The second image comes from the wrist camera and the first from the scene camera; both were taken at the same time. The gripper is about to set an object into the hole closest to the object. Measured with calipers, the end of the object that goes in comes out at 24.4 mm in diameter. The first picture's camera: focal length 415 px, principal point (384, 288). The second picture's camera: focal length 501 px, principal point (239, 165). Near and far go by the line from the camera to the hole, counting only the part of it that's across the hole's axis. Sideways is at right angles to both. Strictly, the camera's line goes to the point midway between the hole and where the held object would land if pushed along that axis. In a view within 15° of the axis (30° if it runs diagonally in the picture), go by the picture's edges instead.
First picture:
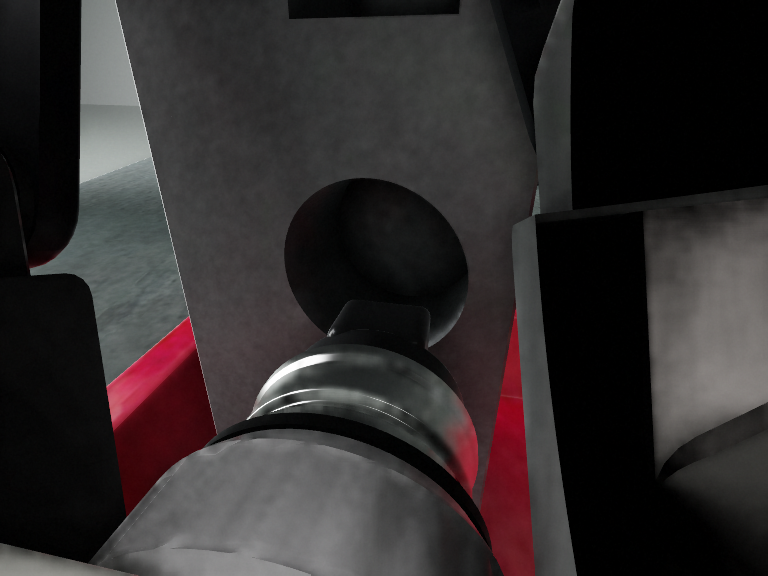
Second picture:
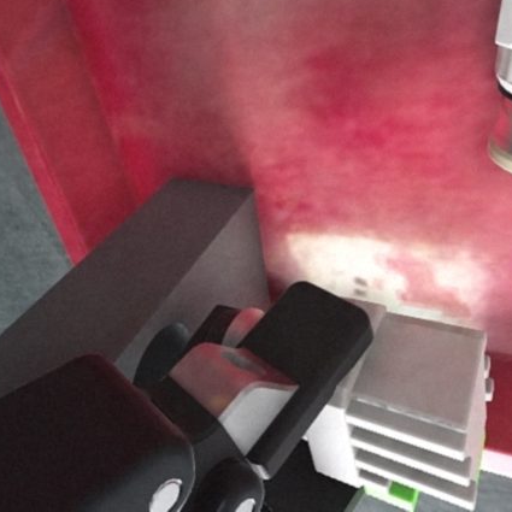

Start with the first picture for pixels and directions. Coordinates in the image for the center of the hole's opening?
(370, 275)
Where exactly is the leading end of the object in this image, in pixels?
(386, 368)
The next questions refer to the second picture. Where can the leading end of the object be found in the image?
(201, 342)
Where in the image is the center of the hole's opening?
(163, 374)
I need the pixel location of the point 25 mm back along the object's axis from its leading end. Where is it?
(279, 365)
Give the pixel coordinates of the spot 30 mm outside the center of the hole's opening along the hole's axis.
(261, 410)
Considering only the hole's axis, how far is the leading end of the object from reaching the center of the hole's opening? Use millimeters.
7.3 mm
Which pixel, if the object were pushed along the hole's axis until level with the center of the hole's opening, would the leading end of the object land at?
(180, 335)
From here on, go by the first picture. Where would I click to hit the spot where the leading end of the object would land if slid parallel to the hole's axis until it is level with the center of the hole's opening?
(400, 340)
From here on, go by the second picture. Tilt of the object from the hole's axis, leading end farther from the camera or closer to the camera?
farther
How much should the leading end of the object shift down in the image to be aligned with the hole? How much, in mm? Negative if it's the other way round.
+11.2
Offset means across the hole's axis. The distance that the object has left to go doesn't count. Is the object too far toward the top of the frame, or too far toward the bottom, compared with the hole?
Too far toward the top
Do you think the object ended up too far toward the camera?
No
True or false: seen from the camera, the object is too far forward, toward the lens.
False
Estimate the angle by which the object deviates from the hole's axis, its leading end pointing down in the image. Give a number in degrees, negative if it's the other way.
+1
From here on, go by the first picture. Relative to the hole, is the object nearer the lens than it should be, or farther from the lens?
Farther
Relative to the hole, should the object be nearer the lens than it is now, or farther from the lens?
Nearer
